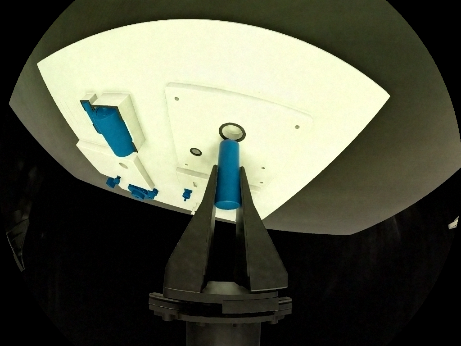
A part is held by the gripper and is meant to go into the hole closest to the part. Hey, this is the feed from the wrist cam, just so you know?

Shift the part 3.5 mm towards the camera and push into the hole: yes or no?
No. Swing the part's rear end 10 deg left, pivoting on its leading end. Then make that move, and push it straight in.
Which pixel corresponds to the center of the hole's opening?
(232, 133)
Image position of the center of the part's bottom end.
(229, 145)
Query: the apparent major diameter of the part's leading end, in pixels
20
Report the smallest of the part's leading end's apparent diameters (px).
13
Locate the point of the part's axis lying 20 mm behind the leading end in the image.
(228, 167)
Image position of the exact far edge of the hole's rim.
(230, 140)
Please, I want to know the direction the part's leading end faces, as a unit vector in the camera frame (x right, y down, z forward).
[0.02, -0.85, 0.52]
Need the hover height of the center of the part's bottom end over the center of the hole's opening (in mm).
10.7
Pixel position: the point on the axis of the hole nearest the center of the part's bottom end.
(229, 142)
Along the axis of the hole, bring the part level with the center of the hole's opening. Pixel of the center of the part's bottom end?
(231, 136)
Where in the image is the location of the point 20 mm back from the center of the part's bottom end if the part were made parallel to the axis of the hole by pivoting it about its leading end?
(223, 166)
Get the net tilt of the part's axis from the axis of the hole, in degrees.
10
